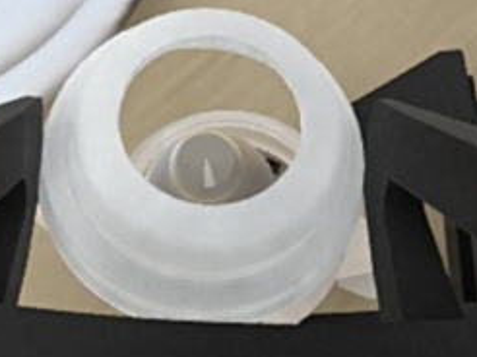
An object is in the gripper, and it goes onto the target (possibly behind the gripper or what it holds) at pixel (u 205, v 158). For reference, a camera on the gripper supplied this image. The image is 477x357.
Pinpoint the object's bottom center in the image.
(200, 173)

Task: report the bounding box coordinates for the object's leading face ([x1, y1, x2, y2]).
[38, 34, 360, 330]

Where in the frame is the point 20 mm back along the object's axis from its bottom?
(209, 127)

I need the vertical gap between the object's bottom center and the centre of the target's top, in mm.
3.7 mm

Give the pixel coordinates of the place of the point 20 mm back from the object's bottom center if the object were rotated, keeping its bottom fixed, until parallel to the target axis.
(195, 137)

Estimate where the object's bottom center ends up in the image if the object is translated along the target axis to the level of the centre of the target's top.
(201, 179)

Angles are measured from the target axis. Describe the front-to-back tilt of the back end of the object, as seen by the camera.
Leaning away from the camera

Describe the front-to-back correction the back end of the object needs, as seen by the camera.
Leaning toward the camera

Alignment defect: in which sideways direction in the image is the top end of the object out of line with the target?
Right

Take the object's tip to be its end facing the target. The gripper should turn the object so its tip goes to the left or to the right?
So the tip goes to the right.

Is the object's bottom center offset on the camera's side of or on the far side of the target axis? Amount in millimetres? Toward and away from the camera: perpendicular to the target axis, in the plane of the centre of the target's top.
camera's side, 3.5 mm

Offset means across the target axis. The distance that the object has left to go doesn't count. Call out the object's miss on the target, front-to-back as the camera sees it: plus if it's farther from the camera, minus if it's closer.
-3.5 mm
